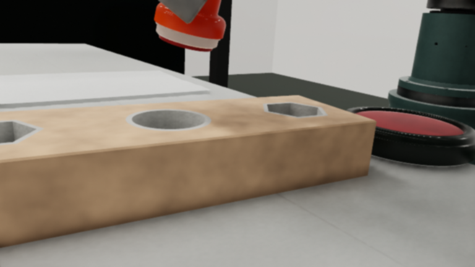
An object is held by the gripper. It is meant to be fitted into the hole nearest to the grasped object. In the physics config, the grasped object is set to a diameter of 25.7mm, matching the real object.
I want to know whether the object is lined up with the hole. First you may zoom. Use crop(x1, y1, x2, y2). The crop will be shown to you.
crop(90, 0, 270, 180)
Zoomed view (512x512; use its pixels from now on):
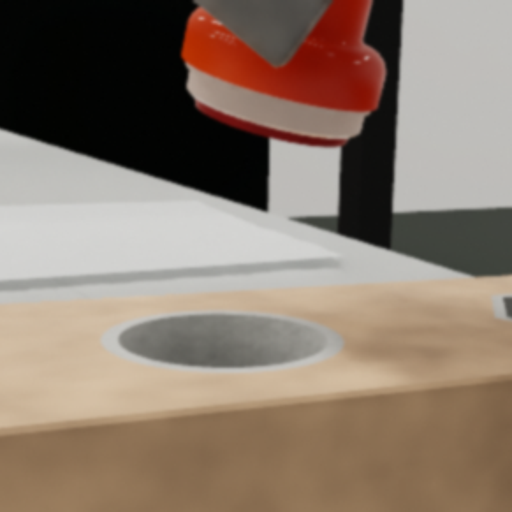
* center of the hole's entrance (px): (224,338)
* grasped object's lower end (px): (271,122)
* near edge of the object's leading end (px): (271,139)
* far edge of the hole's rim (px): (226,314)
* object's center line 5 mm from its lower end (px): (280,85)
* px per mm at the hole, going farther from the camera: 2.0
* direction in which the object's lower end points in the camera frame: [-0.27, 0.89, 0.36]
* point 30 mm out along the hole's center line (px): (226,97)
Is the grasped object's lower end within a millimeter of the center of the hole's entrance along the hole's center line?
no
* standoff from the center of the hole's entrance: 26.6 mm
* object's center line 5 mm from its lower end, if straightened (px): (272,83)
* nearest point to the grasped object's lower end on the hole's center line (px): (226,127)
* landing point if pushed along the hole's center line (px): (268,319)
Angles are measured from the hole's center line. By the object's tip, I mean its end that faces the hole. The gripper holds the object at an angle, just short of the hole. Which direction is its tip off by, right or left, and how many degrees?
Left, 11 degrees
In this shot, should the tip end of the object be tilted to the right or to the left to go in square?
It should be tilted to the right.
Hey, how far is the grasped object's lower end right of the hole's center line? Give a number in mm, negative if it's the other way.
5.7
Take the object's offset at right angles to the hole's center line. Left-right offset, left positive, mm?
-5.7 mm
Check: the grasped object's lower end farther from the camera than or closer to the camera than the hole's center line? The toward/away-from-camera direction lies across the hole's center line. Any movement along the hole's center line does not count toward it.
farther
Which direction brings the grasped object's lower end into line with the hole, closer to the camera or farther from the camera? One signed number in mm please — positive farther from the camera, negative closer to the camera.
-10.5
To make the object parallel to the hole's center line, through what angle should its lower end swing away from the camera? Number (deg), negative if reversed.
-7
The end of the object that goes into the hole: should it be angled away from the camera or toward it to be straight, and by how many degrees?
Toward the camera, 7°
